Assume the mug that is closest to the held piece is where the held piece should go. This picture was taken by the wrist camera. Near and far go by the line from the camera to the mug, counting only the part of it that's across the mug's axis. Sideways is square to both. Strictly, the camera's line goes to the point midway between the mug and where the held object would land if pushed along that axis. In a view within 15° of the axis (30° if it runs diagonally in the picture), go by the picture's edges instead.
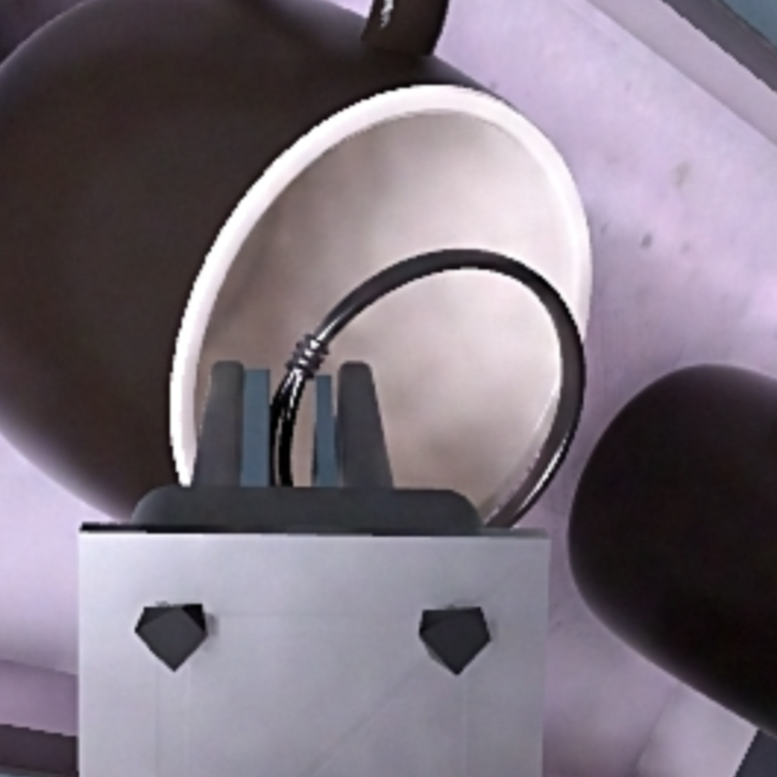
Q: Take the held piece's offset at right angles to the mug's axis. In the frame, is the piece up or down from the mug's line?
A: It's down from the line in the frame.
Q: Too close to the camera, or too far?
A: Too close.
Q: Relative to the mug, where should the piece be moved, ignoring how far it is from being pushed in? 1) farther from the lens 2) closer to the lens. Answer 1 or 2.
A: 1
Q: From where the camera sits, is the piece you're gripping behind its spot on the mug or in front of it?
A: In front
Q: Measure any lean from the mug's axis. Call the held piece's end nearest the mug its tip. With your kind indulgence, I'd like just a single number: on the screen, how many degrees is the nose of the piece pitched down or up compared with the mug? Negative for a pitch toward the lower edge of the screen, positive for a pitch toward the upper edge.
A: +7°
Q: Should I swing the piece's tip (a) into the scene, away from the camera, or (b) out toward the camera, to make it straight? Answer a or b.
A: b
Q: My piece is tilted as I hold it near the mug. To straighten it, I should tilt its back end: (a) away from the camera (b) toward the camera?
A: a
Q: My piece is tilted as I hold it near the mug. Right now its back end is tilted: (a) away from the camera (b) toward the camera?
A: b
